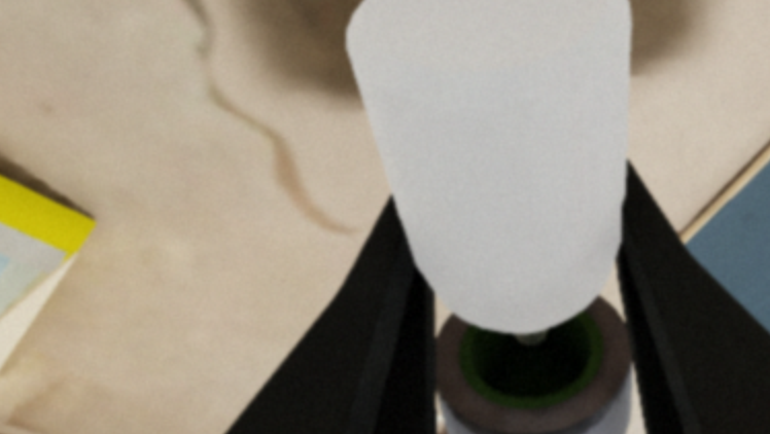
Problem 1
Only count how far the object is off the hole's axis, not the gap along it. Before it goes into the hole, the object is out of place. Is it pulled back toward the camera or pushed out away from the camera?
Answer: Pushed out

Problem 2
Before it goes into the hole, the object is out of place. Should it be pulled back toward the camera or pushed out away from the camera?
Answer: Pulled back

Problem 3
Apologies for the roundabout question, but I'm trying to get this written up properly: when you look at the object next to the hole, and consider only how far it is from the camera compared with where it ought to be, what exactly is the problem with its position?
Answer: It's too far from the camera

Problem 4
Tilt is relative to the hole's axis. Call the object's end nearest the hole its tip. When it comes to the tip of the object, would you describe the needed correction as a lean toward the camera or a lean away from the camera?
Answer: Toward

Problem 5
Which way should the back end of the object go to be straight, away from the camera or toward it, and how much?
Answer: Away from the camera, 7 degrees.
